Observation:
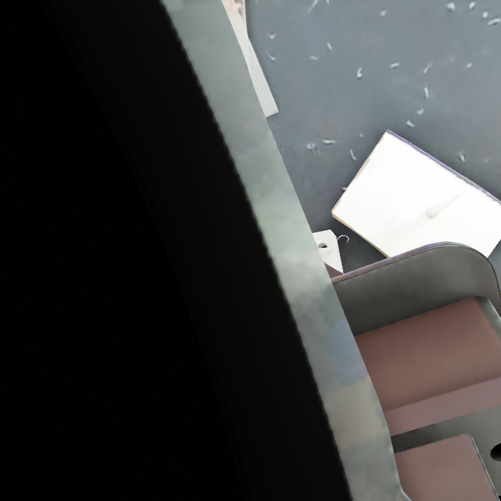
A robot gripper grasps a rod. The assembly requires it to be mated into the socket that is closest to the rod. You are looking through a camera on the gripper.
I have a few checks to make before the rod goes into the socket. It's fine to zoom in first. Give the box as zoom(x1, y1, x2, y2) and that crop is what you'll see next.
zoom(260, 210, 360, 310)
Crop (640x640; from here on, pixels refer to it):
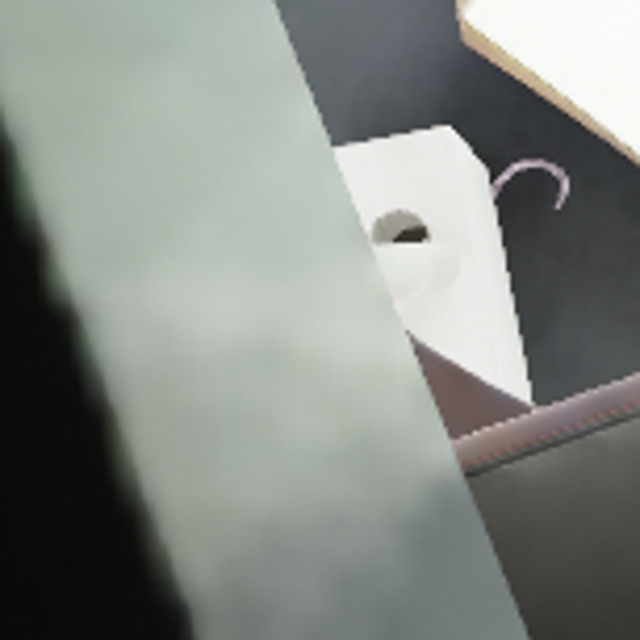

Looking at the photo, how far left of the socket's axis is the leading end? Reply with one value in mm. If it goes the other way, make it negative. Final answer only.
-3.6

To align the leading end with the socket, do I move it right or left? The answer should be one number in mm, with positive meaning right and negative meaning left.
-3.6

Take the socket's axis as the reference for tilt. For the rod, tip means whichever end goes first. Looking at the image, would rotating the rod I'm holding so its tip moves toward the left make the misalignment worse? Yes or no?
Yes

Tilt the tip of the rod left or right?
Right

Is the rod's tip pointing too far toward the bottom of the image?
No

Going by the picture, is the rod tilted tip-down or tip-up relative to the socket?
tip-up

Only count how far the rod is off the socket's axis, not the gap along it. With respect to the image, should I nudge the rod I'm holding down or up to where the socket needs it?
up

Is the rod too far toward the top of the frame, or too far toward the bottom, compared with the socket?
Too far toward the bottom
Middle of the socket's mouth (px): (398, 241)
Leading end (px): (434, 266)
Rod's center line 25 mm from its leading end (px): (415, 271)
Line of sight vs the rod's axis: 4.2°
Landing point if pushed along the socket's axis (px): (435, 266)
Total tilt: 6.1°
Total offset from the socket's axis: 4.4 mm
